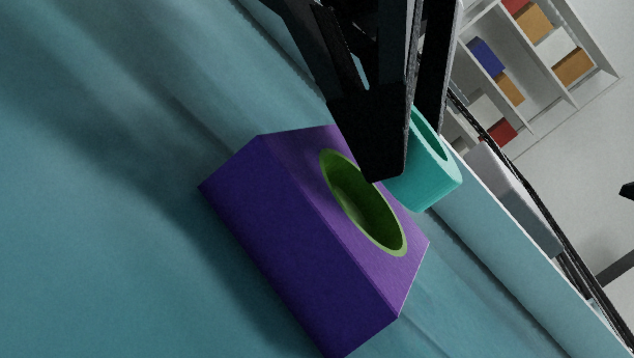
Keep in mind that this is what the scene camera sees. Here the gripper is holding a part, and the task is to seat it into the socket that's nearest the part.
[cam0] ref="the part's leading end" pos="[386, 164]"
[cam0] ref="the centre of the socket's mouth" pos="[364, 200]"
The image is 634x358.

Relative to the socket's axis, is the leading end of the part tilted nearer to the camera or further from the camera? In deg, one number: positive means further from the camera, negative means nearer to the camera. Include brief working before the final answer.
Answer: If it were straight, the part would be seen about 77° from end-on
It's seen about 76° from end-on
Its back end leans 77 - 76 = 1° nearer to the camera, so its leading end points further from the camera
Final answer: 1
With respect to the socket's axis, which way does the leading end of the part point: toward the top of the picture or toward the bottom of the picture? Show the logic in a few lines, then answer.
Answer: Leading end at [386, 164]
10 mm back along its center line: [408, 148]
If it were straight, that would be at [407, 147]
The difference has a component of 1.1 px toward the bottom of the picture
At about 2.73 px/mm, that's 1.1 / 2.73 = 0.4 mm
Its back end leans asin(0.4 / 10) = 2° that way, so its leading end points toward the top of the picture
Final answer: up
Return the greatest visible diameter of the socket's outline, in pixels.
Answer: 119 px
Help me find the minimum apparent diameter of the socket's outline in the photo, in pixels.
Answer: 36 px
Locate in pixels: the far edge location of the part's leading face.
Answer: [397, 157]
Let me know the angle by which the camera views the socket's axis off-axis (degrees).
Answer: 73 deg
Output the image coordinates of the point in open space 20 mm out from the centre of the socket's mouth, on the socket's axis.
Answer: [405, 167]
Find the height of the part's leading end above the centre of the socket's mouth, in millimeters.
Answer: 15.3 mm
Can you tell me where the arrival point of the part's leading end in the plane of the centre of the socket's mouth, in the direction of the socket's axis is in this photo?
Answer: [355, 189]
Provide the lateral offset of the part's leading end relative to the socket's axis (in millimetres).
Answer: 5.2 mm
